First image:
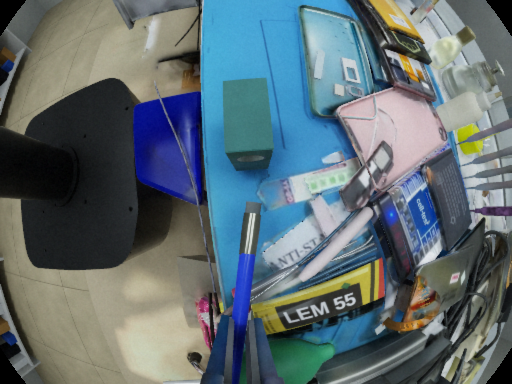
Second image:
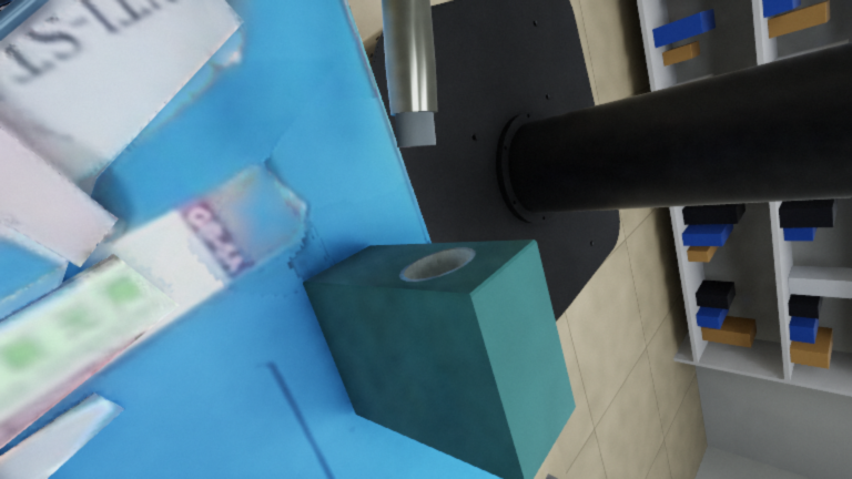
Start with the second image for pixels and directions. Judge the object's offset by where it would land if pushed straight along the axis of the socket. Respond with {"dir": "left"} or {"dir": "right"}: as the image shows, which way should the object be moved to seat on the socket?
{"dir": "left"}

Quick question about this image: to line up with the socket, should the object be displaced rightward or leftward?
It should be displaced leftward.

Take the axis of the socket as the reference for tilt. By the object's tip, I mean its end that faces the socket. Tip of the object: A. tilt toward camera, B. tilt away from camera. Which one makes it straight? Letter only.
B

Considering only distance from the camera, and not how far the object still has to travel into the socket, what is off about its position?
It is too close to the camera

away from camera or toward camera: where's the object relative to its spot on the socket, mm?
toward camera, 3.0 mm

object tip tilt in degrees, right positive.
-13

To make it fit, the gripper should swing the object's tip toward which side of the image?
Right
